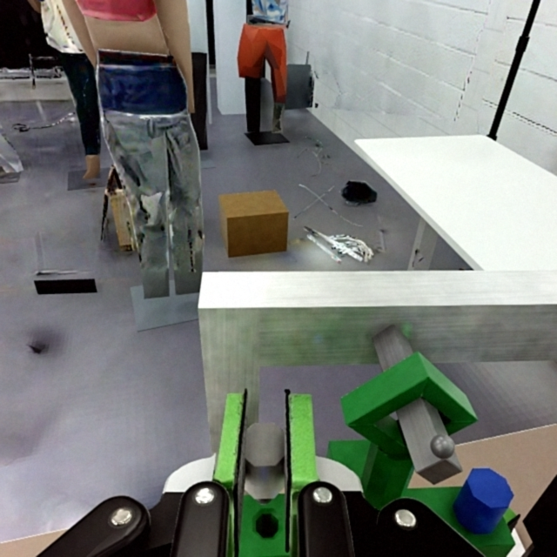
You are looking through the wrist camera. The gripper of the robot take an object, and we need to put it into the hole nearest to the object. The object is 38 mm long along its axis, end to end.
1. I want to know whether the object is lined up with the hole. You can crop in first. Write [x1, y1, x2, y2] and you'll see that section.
[220, 447, 330, 557]
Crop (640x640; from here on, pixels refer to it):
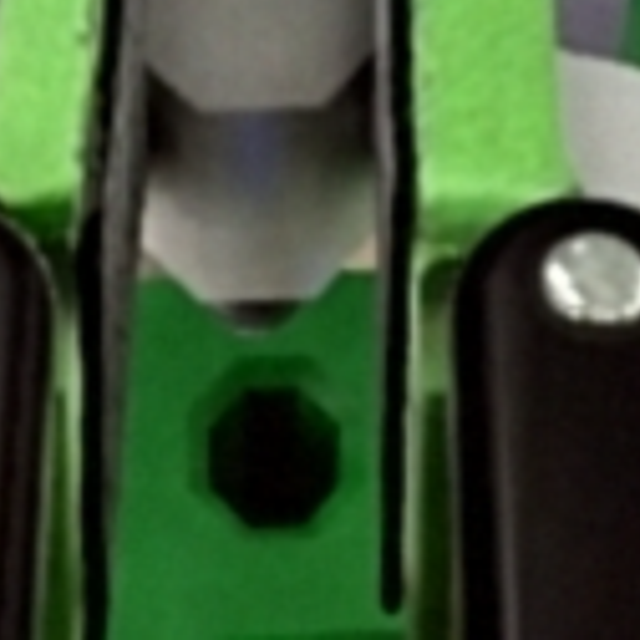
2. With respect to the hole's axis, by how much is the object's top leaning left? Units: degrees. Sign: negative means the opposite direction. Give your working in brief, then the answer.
Leading end at x=254, y=308
30 mm back along its center line: x=256, y=54
If it were straight, that would be at x=262, y=40
The difference has a component of 5.5 px left
At about 17.38 px/mm, that's 5.5 / 17.38 = 0.3 mm
Its top leans asin(0.3 / 30) = 1° that way, so its leading end points right
Answer: 1
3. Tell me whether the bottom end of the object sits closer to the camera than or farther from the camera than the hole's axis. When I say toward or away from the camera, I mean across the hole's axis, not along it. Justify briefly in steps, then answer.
Leading end at x=254, y=308, hole at x=275, y=445
Gap along the axis ≈ 14.9 mm
Pushed straight in, it lands at x=250, y=421
Its miss has a component of 22.5 px farther from the camera
Scale that way ≈ 15.24 px/mm
Offset = 22.5 / 15.24 = 1.5 mm
Answer: Farther
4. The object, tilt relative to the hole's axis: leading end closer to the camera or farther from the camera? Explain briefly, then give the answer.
Leading end at x=254, y=308
30 mm back along its center line: x=256, y=54
If it were straight, that would be at x=262, y=40
The difference has a component of 13.9 px closer to the camera
At about 15.82 px/mm, that's 13.9 / 15.82 = 0.9 mm
Its top leans asin(0.9 / 30) = 2° that way, so its leading end points farther from the camera
Answer: Farther
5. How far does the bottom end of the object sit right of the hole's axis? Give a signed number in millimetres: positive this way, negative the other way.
-1.7
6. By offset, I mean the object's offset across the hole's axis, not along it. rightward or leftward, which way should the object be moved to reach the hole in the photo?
rightward
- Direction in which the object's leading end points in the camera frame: [-0.02, 0.79, 0.61]
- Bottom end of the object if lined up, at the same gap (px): x=280, y=332
